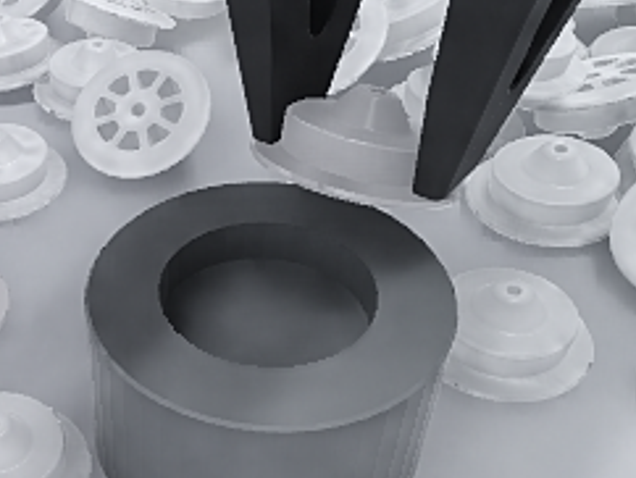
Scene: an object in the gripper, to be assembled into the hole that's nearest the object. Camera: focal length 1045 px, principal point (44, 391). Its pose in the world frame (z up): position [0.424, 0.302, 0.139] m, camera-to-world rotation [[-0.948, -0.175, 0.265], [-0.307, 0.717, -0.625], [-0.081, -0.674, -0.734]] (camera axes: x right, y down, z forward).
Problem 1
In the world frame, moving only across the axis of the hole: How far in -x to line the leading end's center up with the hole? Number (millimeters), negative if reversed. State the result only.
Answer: -8.3
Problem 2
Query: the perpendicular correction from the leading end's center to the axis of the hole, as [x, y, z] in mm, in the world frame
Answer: [8.3, 13.1, 0.0]
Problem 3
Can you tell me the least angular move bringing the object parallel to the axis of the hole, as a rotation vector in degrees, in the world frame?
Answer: [-20, 8, 0]
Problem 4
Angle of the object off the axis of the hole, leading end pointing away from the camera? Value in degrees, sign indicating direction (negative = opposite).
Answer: -20
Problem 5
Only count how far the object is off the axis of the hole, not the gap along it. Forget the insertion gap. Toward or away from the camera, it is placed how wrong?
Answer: Too far away from the camera
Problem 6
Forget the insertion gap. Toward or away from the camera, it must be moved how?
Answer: Toward the camera
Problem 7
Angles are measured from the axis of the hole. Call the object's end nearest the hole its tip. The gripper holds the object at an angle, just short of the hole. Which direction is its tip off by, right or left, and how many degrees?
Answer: Left, 9 degrees
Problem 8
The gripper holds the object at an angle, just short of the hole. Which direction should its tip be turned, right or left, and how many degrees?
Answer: Right, 9 degrees
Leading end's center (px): (350, 175)
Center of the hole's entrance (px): (266, 289)
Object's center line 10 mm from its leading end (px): (373, 102)
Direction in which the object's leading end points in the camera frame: [-0.16, 0.85, 0.50]
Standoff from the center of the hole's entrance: 10.8 mm
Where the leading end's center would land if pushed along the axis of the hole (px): (340, 238)
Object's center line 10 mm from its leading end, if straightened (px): (361, 111)
